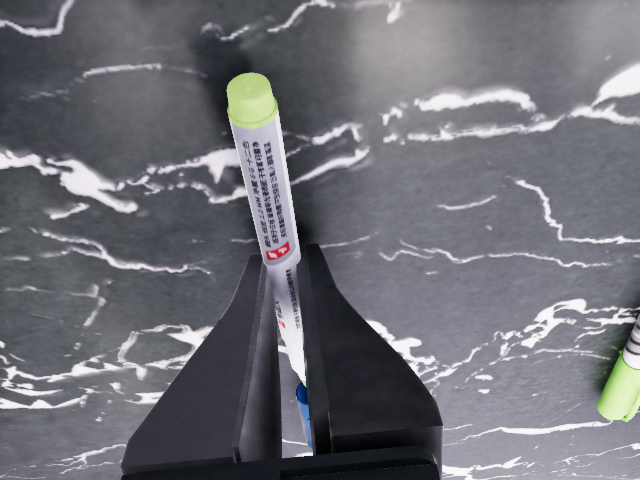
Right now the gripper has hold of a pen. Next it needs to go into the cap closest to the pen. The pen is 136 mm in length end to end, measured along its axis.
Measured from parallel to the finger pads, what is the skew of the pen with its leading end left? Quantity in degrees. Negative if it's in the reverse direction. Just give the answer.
0

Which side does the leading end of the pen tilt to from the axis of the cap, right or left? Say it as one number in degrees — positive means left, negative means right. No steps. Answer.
1

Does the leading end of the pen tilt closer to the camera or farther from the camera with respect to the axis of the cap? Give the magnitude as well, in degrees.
farther, 2 deg

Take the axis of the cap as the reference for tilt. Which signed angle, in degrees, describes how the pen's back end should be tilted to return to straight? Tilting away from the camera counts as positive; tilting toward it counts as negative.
+2°

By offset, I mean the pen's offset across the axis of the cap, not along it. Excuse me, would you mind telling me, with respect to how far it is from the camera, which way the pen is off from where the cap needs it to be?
Too near the camera
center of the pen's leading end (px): (307, 385)
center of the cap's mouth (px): (310, 391)
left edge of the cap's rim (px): (297, 394)
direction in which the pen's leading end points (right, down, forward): [0.08, 0.61, 0.79]
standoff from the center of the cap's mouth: 9.7 mm
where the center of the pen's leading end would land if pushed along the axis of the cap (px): (310, 398)
